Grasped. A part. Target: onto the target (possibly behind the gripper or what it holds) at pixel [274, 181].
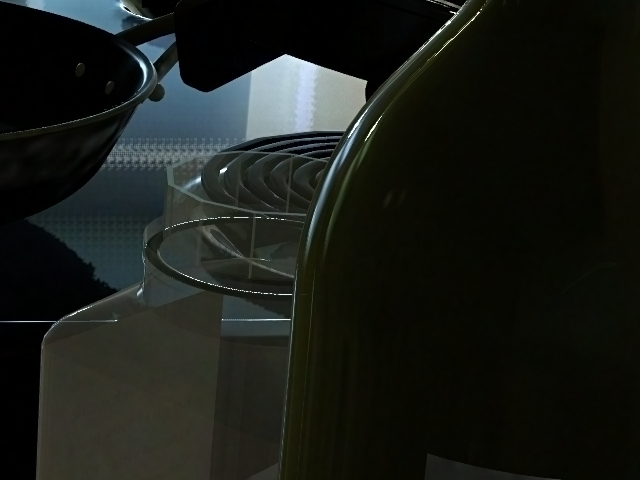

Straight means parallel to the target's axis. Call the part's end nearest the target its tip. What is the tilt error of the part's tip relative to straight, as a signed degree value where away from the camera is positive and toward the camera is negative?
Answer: -8°
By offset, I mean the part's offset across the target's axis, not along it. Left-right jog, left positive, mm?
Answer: 10.4 mm
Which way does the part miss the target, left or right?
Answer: right
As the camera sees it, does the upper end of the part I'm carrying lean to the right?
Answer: Yes
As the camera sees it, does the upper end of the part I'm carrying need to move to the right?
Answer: No
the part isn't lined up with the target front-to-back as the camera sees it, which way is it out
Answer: back, away from the camera
